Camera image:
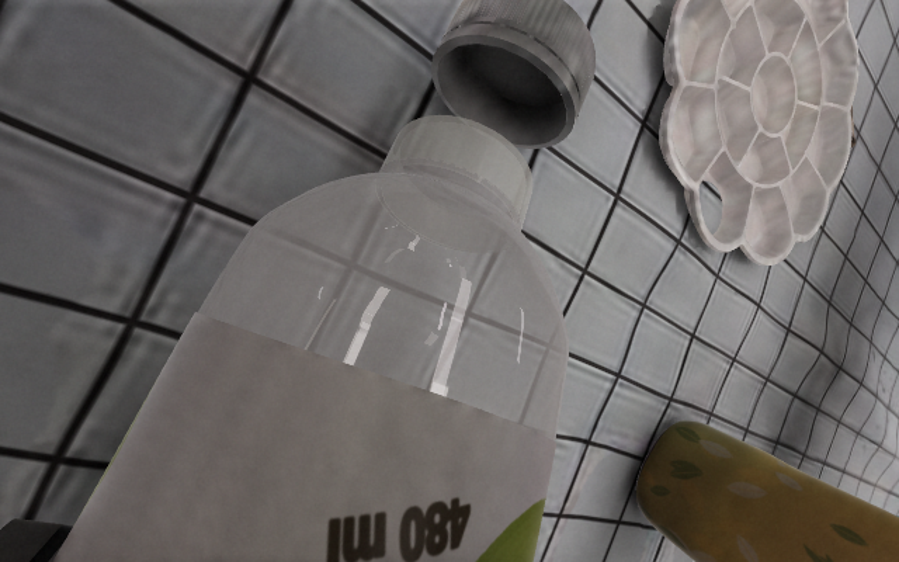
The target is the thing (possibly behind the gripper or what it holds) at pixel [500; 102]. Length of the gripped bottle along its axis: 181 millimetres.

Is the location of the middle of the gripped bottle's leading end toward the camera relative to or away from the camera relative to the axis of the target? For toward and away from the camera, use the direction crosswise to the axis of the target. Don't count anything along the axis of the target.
Toward
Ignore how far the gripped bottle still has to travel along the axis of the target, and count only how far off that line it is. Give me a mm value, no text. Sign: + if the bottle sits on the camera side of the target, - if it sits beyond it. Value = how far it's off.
7.0
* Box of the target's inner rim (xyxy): [438, 43, 566, 144]
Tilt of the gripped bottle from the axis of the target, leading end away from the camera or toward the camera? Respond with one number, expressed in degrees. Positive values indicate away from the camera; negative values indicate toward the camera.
17
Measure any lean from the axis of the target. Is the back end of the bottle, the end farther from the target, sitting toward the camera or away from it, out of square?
Toward the camera
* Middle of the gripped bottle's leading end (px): [461, 176]
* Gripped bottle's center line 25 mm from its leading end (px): [428, 260]
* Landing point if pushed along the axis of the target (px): [503, 85]
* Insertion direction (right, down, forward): [0.42, -0.91, 0.06]
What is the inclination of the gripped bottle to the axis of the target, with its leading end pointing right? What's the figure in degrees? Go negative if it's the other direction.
-3
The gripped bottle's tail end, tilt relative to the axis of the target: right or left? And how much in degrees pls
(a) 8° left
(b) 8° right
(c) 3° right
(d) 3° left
c
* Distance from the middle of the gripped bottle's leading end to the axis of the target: 7.1 mm
